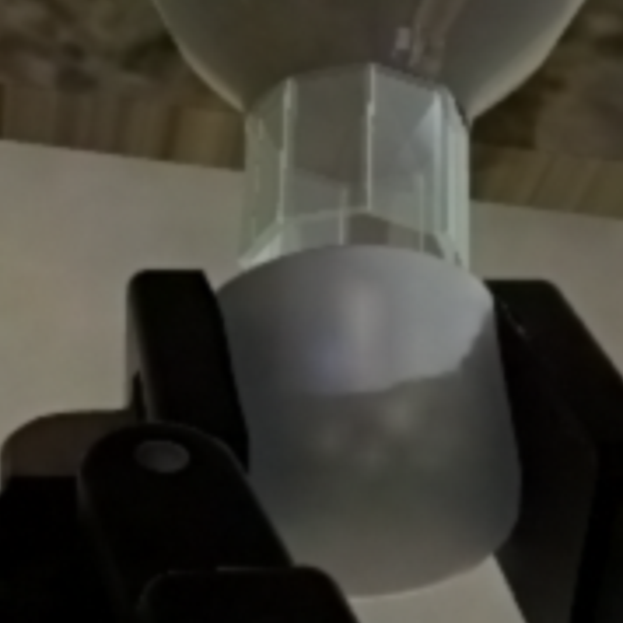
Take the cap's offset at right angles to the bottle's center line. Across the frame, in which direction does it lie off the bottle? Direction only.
left

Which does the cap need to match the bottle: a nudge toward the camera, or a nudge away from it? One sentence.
It needs a nudge away from the camera.

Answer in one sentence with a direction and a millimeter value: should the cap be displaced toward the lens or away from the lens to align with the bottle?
It should be displaced 10.2 mm away from the lens.

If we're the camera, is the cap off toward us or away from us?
toward us

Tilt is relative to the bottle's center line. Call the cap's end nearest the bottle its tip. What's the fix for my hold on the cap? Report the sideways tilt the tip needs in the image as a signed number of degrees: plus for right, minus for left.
7.1°

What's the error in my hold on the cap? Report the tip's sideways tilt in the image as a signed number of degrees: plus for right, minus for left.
-7.1°

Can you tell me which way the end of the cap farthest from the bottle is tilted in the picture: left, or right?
Right

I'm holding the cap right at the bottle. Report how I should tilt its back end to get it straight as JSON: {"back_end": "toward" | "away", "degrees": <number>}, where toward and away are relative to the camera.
{"back_end": "away", "degrees": 3.0}

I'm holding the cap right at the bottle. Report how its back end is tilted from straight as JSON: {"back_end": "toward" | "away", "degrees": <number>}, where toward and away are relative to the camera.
{"back_end": "toward", "degrees": 3.0}

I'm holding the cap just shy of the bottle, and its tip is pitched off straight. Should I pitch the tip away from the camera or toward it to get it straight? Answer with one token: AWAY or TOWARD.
TOWARD
